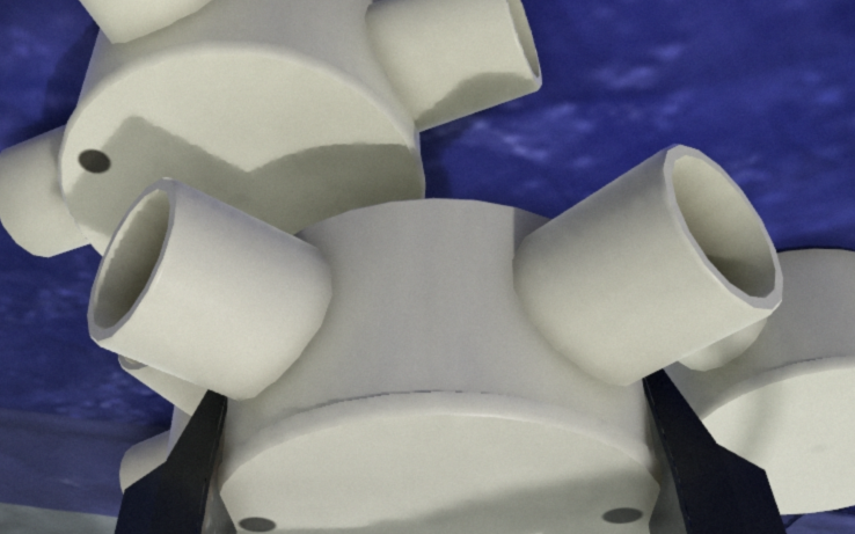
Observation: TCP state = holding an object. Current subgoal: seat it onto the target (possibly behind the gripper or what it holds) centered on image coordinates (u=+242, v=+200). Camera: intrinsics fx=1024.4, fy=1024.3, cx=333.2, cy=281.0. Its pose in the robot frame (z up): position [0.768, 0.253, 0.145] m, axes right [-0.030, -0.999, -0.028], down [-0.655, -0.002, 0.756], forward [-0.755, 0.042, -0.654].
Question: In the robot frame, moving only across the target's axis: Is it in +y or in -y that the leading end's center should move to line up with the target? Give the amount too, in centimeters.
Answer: +y, 3.3 cm

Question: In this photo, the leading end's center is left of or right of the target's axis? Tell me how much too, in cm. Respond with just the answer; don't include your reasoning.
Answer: right, 3.3 cm

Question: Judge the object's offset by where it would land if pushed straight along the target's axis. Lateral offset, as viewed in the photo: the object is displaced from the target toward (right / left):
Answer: Right

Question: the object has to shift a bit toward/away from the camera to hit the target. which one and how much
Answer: toward, 3 mm

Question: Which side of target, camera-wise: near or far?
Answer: Far.

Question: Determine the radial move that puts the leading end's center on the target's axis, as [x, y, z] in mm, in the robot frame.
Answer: [4.5, 33.2, 0.0]

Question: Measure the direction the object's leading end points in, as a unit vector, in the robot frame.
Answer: [0.09, 0.00, -1.00]

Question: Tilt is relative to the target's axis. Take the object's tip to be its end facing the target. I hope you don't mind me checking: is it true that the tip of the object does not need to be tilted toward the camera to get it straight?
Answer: Yes

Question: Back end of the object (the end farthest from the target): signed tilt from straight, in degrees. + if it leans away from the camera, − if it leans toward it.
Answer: 5.0°

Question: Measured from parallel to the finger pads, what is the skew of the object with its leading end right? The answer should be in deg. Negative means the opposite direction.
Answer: 0.5

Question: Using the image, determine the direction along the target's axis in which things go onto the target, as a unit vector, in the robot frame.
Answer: [0.00, 0.00, -1.00]

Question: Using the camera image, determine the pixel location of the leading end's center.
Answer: [429, 318]

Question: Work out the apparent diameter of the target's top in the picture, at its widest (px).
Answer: 369 px

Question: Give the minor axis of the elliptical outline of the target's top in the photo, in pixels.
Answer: 262 px

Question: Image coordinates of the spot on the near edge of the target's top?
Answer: [234, 48]

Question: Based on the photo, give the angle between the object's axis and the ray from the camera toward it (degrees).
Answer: 56.1°

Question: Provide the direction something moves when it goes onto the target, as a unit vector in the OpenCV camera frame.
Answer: [0.03, -0.76, 0.65]

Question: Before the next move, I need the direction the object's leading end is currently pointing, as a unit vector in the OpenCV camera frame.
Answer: [0.03, -0.81, 0.59]

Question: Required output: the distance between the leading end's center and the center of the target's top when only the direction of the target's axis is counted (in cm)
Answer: 2.4 cm

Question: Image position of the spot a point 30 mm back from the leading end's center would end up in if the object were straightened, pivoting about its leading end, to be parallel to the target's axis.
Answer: [435, 474]

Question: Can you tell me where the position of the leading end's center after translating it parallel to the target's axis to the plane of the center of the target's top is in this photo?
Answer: [425, 217]
